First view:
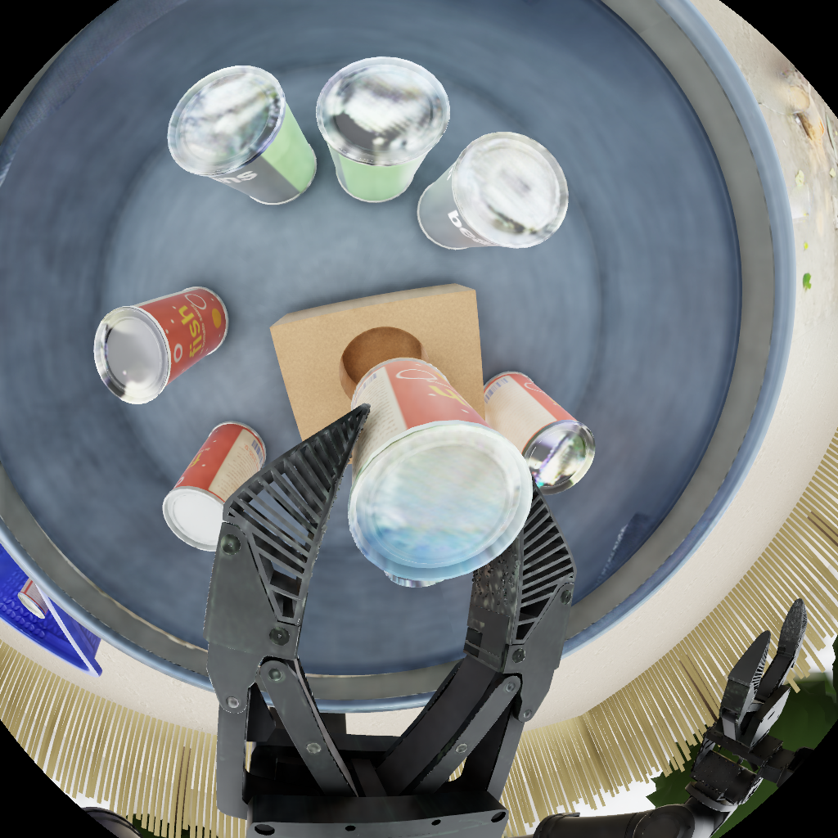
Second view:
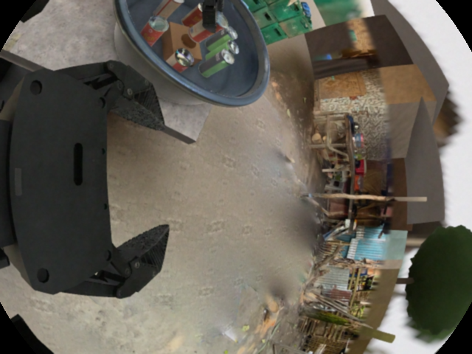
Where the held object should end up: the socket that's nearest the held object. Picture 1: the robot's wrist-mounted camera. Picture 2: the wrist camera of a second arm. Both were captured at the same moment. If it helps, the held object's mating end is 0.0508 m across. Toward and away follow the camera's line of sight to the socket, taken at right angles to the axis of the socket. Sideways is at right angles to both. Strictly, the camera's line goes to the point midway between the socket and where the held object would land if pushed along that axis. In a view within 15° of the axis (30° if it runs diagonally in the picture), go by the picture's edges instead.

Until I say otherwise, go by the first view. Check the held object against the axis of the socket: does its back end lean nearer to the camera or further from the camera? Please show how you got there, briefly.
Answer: Leading end at (403,408)
50 mm back along its center line: (421,453)
If it were straight, that would be at (417,465)
The difference has a component of 10.7 px nearer to the camera
At about 2.31 px/mm, that's 10.7 / 2.31 = 4.6 mm
Its back end leans asin(4.6 / 50) = 5° that way, so its leading end points further from the camera
Answer: nearer

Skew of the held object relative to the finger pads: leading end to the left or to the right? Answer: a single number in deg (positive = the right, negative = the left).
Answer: 0

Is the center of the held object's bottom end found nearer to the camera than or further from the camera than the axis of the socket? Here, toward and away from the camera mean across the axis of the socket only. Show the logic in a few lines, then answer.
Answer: The first view: leading end at (403,408), socket at (384,371)
The second view: leading end at (194,35), socket at (188,41)
Let g be the gap along the axis, d the offset away from the first view's camera, and s the offset to the right in the first view
s ≈ 5.4 mm
In the first view it looks 19.2 mm out along the axis: 0.32 g + 0.95 d - 0.04 s = 19.2
In the second view it looks 22.1 mm out along the axis: 0.8 g - 0.44 d - 0.42 s = 22.1
Solving: g = 35.2 mm, d = 8.6 mm
Answer: further

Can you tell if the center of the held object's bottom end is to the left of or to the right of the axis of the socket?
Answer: right

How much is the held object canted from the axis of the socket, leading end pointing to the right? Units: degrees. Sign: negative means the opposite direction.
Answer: -2

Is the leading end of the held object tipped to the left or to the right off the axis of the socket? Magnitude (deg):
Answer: 2 deg left

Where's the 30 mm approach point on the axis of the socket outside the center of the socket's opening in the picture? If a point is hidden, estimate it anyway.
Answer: (388,391)

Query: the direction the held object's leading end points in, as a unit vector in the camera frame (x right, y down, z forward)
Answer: [-0.17, -0.34, 0.92]

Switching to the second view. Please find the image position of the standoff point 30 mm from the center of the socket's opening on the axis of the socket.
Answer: (195,35)

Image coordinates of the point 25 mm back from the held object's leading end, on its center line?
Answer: (201,30)

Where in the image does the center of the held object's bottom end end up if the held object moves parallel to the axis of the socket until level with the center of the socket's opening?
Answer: (186,41)

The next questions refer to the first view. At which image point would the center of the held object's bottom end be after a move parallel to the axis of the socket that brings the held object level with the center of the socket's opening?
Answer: (397,383)

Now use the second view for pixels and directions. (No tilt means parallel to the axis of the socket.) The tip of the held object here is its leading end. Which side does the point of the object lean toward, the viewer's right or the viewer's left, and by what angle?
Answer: The viewer's left, 5°

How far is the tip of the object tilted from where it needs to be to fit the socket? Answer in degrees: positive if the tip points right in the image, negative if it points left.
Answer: -5°
